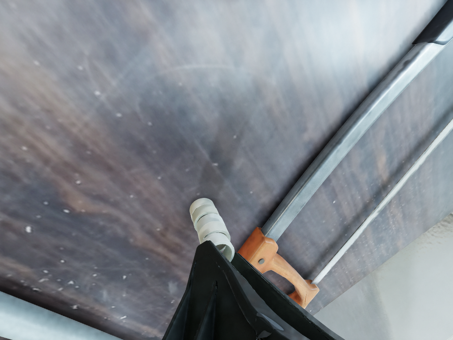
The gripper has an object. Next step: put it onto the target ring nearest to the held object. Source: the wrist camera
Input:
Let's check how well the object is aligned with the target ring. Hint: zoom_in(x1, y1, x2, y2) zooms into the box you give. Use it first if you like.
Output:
zoom_in(180, 180, 280, 280)
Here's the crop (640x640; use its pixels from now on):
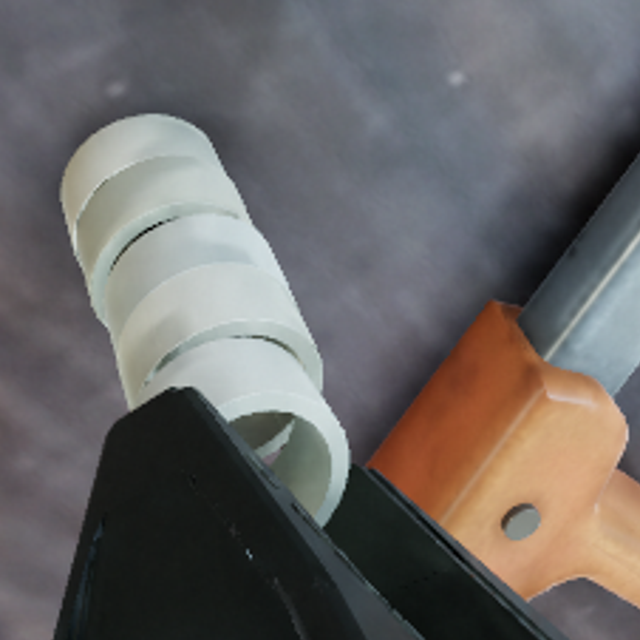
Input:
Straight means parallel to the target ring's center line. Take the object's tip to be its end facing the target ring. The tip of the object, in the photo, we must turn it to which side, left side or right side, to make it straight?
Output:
right
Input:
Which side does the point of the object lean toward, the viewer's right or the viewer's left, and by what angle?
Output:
The viewer's left, 6°
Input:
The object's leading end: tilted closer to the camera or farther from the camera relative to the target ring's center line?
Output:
farther
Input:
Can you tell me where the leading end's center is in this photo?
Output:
(219, 426)
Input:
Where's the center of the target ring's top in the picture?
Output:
(231, 399)
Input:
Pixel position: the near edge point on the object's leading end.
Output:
(189, 347)
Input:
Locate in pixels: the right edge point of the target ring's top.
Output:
(322, 361)
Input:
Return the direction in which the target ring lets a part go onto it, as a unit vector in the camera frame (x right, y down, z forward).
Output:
[-0.30, -0.41, 0.86]
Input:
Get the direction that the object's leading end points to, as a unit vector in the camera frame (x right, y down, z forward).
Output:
[-0.36, -0.27, 0.89]
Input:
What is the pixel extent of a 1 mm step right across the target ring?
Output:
9.4
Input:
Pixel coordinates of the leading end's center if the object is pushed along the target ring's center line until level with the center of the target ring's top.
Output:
(212, 405)
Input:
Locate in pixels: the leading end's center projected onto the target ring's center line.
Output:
(238, 419)
